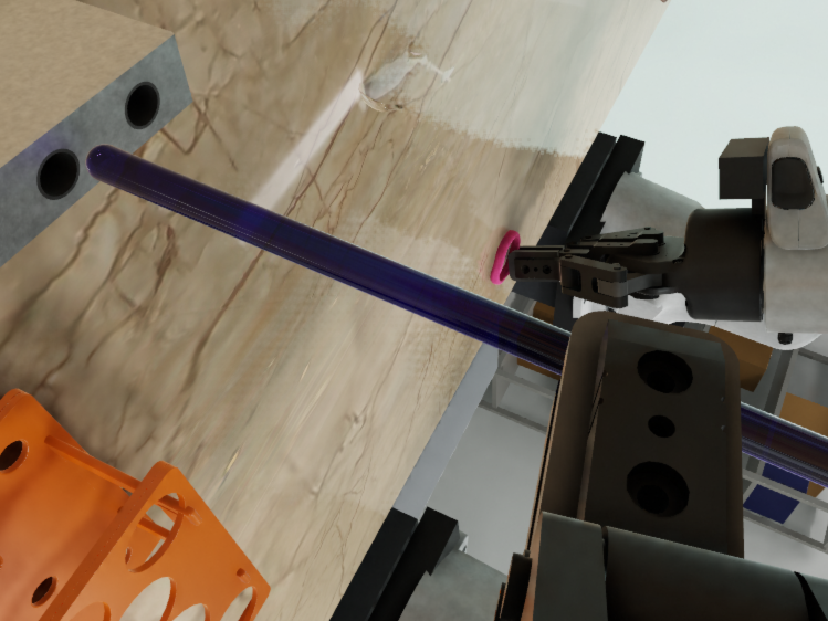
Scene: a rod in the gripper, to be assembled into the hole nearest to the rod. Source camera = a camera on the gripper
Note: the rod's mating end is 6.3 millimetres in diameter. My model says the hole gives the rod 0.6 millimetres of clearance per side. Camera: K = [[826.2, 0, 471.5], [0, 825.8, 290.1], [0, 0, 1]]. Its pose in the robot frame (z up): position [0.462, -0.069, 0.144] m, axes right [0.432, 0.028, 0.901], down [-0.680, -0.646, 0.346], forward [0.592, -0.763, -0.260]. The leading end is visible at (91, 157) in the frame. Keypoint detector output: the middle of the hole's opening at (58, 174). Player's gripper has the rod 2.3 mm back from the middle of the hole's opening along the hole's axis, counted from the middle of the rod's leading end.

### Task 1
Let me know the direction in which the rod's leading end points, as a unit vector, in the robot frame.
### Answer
[0.01, 0.02, -1.00]
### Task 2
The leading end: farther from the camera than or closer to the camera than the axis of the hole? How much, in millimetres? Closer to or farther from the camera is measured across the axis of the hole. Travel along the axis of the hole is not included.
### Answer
2.8 mm farther
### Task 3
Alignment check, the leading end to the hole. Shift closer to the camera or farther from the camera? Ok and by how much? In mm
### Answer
2.8 mm closer
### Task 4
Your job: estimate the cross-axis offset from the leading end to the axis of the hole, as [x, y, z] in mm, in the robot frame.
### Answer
[-5.4, -0.5, 0.0]
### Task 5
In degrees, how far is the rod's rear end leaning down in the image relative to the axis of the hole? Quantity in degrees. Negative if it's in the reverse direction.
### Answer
+1.0
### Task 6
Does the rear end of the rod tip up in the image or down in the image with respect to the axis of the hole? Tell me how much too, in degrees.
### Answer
1.0° down
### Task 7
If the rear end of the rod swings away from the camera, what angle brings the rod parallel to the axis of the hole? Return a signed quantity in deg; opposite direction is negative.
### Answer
-0.6
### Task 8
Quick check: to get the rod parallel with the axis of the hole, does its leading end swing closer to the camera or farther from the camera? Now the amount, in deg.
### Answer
0.6° farther
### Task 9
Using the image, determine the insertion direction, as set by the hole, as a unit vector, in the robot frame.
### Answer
[0.00, 0.00, -1.00]
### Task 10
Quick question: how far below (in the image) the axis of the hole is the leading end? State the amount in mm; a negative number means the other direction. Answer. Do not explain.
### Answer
-4.7
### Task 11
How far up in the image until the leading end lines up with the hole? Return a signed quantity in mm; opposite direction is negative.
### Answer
-4.7
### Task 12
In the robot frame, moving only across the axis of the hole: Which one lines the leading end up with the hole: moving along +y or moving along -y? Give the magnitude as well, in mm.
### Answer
0.5 mm -y
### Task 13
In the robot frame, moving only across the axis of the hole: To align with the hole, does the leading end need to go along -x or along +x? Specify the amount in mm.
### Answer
5.4 mm -x
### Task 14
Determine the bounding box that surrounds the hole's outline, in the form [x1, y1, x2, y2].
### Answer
[39, 152, 77, 196]
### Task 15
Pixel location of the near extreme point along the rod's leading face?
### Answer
(80, 152)
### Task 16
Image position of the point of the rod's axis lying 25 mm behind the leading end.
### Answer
(213, 207)
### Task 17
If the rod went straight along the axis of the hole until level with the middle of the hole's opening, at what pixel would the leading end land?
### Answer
(81, 153)
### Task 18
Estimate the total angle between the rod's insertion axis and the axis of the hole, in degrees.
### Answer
1.2
